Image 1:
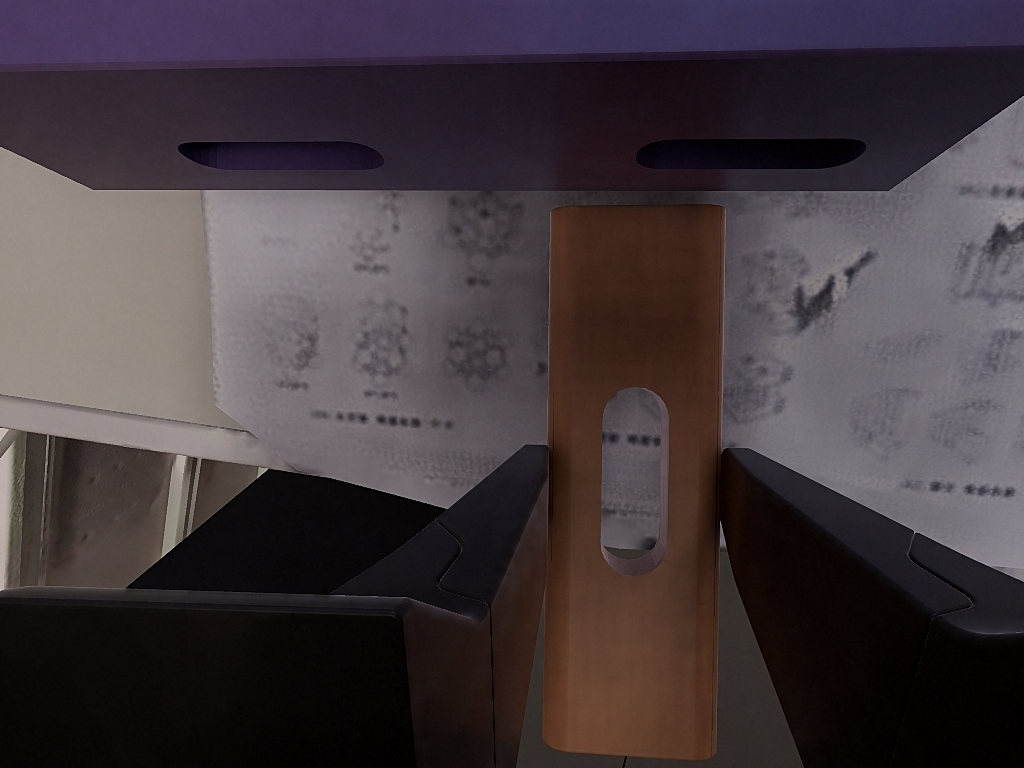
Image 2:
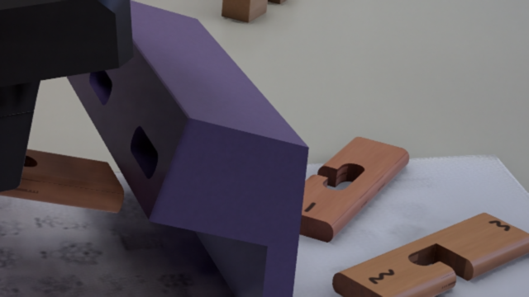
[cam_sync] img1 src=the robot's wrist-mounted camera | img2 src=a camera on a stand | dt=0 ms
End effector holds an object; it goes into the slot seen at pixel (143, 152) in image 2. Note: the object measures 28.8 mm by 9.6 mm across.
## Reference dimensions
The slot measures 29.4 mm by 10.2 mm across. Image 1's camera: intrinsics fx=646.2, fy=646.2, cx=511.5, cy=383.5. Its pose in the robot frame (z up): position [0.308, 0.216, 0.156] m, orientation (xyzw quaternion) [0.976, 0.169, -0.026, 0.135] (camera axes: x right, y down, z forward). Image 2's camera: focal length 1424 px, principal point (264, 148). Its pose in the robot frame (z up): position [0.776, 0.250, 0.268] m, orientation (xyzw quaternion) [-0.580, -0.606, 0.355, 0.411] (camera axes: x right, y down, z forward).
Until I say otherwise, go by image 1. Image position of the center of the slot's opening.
(746, 154)
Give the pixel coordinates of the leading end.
(636, 212)
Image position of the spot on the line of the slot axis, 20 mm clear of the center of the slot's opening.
(744, 302)
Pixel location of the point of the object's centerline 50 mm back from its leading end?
(631, 509)
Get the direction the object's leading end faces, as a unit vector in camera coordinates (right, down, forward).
[0.01, -1.00, -0.01]
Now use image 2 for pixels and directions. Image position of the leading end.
(111, 187)
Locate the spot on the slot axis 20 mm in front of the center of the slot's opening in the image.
(90, 139)
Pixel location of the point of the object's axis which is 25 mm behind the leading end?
(45, 176)
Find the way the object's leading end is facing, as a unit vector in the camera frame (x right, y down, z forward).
[0.89, 0.16, 0.44]
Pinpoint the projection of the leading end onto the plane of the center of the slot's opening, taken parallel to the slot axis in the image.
(115, 187)
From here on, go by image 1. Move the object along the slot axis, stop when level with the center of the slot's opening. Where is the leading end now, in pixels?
(636, 203)
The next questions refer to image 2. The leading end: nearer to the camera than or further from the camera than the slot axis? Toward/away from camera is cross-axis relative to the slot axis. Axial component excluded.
Further
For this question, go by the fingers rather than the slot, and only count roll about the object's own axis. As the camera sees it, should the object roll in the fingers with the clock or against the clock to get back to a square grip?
with the clock
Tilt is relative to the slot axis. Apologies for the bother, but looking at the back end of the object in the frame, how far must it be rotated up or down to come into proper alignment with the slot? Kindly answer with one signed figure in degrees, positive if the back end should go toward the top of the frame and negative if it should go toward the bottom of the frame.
+3.1°
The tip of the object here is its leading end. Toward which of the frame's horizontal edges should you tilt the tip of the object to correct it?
Toward the bottom edge
